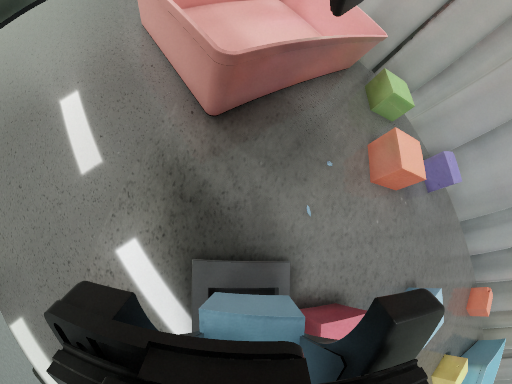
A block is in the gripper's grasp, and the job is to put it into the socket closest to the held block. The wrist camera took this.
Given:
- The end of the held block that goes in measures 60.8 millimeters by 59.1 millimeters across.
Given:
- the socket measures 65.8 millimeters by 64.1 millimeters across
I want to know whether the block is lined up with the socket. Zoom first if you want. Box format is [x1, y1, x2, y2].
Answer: [180, 254, 310, 384]
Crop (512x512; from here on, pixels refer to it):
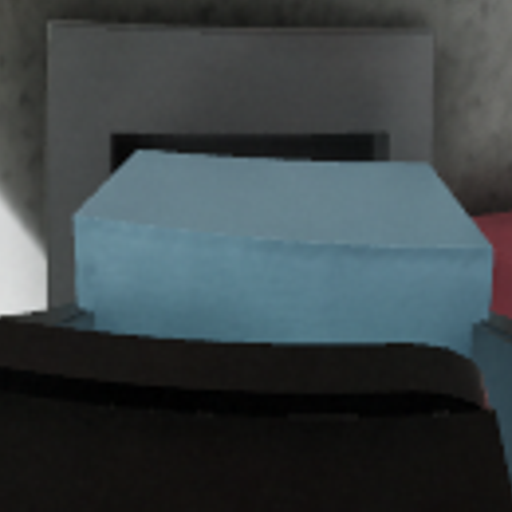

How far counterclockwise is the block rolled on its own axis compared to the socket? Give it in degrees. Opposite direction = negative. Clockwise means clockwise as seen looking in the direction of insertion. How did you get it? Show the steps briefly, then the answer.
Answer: Across its leading end, its midline runs from (134, 279) to (422, 289)
Matched to the socket, that would run from (134, 281) to (422, 287)
So it's rolled about 1° clockwise
Answer: -1

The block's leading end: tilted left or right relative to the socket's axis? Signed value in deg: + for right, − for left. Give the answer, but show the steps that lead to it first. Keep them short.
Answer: Leading end at (278, 289)
30 mm back along its center line: (276, 340)
If it were straight, that would be at (324, 338)
The difference has a component of 45.9 px left
At about 5.43 px/mm, that's 45.9 / 5.43 = 8.5 mm
Its back end leans asin(8.5 / 30) = 16° that way, so its leading end points right
Answer: 16

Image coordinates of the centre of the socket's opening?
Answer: (253, 264)

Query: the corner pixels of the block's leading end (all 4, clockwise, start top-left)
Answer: (138, 149), (429, 160), (414, 408), (134, 397)

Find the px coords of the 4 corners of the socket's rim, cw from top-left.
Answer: (111, 132), (389, 129), (382, 370), (112, 391)

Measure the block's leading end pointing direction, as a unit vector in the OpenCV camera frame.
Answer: [-0.01, 0.27, 0.96]

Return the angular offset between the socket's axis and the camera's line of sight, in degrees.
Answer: 22

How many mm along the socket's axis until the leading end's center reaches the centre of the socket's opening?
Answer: 19.3 mm

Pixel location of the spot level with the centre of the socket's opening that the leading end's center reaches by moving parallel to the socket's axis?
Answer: (255, 263)
